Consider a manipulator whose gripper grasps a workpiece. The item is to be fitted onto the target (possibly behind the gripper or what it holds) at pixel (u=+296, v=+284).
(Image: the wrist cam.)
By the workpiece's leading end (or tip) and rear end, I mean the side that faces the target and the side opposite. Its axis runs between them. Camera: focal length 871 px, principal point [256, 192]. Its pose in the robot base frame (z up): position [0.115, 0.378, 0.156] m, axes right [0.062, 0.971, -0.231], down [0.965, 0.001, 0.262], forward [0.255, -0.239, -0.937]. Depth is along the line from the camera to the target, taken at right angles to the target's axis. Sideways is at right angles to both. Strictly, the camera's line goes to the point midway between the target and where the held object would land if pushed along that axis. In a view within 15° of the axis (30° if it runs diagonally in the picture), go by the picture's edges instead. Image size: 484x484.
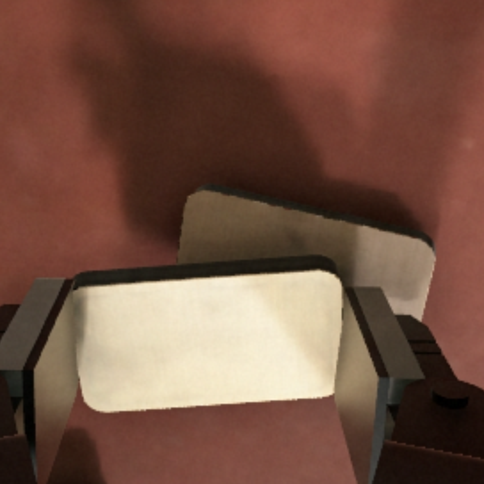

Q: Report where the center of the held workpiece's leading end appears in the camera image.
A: [208, 327]
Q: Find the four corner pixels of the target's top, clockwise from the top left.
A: [185, 184], [441, 242], [407, 384], [166, 322]
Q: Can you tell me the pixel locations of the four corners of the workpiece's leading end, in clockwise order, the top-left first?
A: [63, 272], [338, 252], [341, 378], [90, 395]
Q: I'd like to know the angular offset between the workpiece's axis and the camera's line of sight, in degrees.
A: 39
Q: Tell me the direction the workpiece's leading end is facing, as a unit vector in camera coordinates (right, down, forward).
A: [-0.03, -0.50, 0.87]
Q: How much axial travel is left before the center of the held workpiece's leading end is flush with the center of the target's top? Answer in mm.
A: 11.5 mm
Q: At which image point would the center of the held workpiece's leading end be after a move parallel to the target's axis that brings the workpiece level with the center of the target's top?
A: [225, 303]
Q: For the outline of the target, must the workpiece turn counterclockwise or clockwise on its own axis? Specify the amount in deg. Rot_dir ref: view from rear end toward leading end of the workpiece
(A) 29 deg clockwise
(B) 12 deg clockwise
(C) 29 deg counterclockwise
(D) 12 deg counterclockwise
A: B
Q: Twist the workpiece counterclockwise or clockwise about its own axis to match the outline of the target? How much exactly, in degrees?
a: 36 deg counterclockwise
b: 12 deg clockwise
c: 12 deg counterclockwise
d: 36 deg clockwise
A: b
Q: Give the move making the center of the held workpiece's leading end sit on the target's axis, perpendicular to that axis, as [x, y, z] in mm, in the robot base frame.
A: [-4.2, 14.3, 0.0]
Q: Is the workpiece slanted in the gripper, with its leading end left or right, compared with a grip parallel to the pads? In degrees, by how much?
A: 0 deg
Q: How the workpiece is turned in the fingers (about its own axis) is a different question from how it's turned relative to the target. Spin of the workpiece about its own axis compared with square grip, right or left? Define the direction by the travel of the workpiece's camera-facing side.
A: left
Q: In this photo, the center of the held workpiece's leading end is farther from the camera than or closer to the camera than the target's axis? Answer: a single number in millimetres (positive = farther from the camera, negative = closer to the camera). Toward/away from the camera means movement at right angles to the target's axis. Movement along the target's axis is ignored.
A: 11.2
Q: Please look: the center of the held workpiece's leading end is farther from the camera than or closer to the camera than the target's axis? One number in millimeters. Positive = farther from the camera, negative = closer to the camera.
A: 11.2
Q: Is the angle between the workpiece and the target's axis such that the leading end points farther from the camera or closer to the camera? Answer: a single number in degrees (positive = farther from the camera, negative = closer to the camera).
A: -6
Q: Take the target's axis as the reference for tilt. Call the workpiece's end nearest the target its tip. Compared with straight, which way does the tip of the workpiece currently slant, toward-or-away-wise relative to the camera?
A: Toward the camera
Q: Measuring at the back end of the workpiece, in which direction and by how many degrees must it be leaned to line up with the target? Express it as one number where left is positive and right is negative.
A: +20°
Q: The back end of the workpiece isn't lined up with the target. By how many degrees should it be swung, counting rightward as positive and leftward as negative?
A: -20°
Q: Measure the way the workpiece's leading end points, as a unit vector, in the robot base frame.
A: [-0.26, -0.24, -0.94]
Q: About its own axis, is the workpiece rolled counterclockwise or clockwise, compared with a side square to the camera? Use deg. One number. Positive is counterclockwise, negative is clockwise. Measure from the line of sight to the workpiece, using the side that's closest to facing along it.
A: 7
